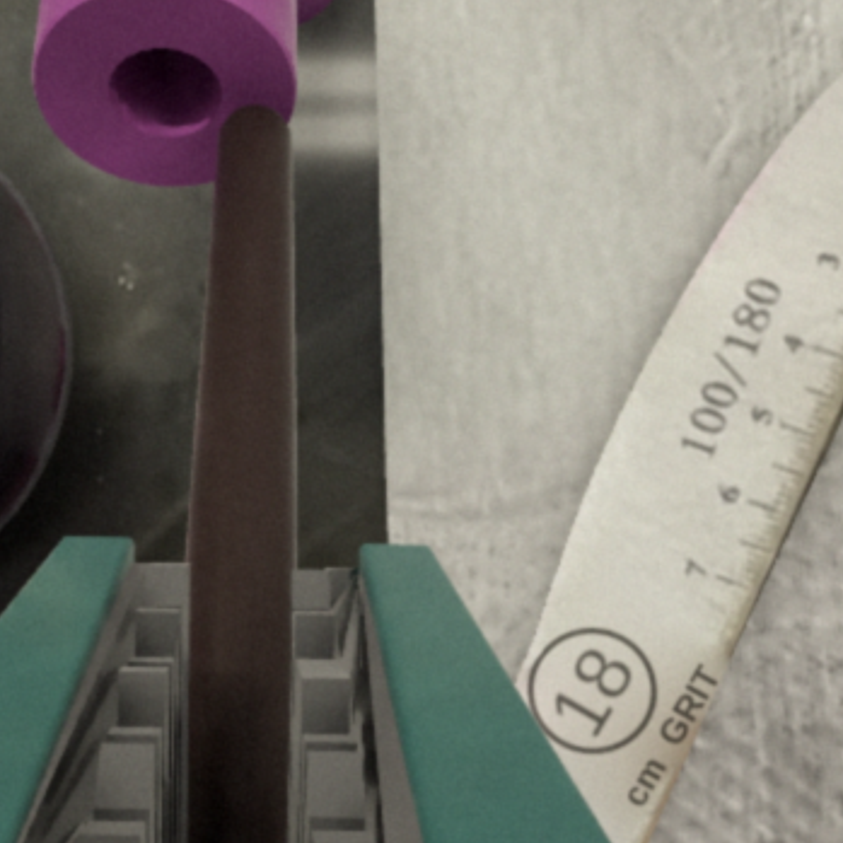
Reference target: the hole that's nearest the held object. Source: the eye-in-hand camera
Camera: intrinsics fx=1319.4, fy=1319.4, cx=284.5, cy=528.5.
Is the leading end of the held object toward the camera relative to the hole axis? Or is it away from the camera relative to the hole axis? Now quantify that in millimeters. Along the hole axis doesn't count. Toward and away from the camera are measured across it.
away, 2.0 mm

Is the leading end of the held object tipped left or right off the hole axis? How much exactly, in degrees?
right, 1°

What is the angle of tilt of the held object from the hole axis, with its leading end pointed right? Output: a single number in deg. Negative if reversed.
1
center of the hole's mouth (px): [165, 94]
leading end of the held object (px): [255, 122]
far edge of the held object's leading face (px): [254, 148]
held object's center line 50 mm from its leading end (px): [237, 632]
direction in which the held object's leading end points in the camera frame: [0.01, -0.87, 0.49]
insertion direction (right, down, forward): [-0.01, -0.87, 0.49]
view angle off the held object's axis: 44°
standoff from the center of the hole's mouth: 0.8 mm
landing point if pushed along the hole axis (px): [255, 116]
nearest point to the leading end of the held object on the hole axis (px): [164, 100]
